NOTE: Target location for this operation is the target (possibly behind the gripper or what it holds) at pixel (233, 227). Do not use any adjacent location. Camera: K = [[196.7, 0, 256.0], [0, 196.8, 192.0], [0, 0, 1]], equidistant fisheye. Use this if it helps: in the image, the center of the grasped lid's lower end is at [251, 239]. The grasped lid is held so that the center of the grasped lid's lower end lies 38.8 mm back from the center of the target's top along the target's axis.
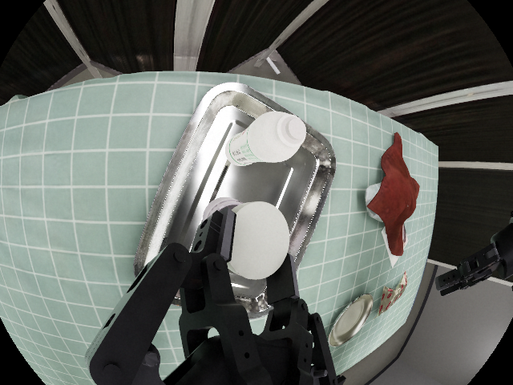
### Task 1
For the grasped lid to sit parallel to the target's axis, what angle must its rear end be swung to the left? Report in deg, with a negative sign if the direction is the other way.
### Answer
14
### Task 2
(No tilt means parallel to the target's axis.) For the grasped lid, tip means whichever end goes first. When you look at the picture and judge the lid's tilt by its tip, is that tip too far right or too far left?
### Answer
The tip is too far left.
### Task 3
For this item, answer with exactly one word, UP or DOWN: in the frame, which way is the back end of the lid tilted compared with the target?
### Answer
UP
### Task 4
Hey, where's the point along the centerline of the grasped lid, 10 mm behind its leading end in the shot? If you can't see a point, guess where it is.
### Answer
[260, 240]
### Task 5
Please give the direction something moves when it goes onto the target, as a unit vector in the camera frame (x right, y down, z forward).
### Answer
[-0.37, -0.08, 0.93]
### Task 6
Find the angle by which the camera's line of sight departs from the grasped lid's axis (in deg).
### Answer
35
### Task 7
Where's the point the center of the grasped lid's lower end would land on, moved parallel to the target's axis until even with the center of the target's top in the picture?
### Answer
[236, 226]
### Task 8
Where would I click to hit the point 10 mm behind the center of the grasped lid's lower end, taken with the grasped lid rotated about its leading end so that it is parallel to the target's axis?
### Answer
[257, 244]
